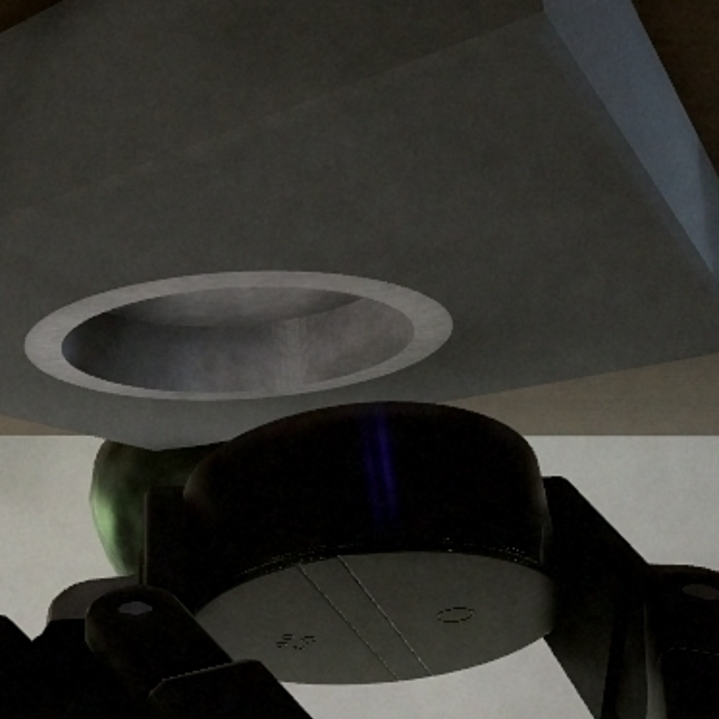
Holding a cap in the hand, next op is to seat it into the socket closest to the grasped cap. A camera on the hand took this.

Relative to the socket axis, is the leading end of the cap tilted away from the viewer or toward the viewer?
away
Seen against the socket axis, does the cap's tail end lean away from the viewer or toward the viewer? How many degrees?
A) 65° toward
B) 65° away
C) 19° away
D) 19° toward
D
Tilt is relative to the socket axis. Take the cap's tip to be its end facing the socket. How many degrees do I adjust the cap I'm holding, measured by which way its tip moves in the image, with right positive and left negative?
2°
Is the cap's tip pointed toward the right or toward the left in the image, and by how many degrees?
Toward the left, 2°
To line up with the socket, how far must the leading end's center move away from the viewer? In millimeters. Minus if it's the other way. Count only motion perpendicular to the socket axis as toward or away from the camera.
0.6
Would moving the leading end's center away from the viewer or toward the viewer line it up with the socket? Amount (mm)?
away, 0.6 mm
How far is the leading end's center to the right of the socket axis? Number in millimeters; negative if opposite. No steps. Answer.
18.0
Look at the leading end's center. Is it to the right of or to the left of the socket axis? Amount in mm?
right, 18.0 mm
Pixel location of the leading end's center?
(356, 495)
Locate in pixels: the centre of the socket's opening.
(236, 348)
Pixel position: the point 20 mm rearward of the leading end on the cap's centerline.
(371, 614)
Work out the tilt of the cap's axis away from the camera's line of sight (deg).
63°
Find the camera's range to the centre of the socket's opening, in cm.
17.3 cm
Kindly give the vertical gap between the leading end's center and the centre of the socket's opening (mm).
25.8 mm
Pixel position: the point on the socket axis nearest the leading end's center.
(243, 501)
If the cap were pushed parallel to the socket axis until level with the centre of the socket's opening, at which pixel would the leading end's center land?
(345, 339)
